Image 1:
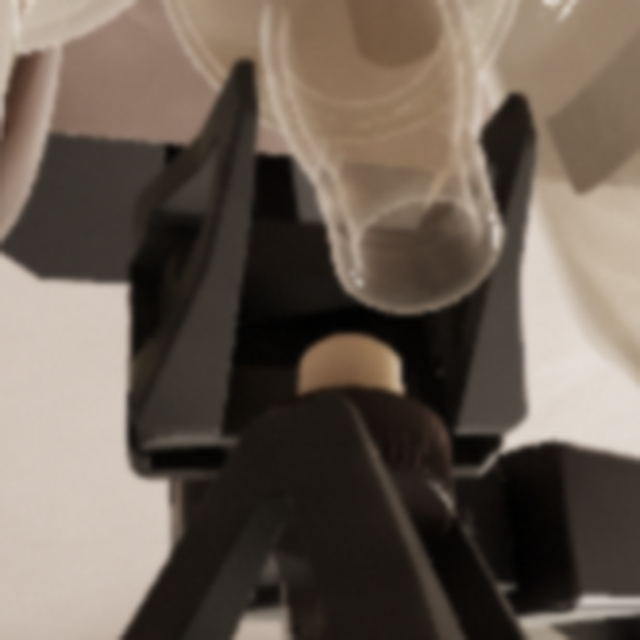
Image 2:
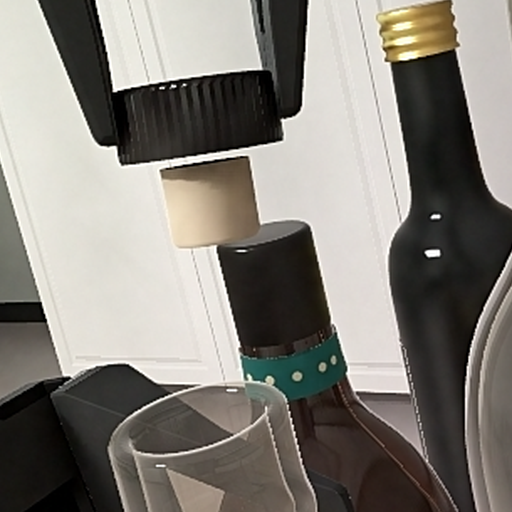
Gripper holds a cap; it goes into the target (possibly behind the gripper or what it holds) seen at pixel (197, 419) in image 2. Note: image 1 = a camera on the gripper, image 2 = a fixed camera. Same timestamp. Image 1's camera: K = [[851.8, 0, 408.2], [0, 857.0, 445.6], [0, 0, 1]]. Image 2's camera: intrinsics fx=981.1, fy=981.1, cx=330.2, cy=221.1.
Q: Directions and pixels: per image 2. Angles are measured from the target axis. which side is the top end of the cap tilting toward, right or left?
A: right
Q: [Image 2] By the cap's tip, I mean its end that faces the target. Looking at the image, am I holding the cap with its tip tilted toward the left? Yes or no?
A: Yes
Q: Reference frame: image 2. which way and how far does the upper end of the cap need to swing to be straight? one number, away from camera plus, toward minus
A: -6°
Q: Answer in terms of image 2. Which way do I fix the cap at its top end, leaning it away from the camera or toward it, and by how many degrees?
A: Toward the camera, 6°
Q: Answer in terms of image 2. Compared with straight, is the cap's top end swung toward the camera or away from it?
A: The top end is swung away from the camera.
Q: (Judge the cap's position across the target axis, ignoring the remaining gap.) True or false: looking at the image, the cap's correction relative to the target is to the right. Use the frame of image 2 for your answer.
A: False
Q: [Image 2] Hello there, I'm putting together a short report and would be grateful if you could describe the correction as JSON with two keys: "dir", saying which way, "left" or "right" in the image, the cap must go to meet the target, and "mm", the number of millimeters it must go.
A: {"dir": "left", "mm": 10.5}
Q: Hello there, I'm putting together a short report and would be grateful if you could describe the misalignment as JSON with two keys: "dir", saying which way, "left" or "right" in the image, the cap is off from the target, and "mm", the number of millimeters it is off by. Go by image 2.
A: {"dir": "right", "mm": 10.5}
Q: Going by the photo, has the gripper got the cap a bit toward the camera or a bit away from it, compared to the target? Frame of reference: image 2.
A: A bit away from the camera, 12.0 mm.
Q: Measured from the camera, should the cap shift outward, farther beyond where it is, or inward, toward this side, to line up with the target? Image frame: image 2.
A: Inward
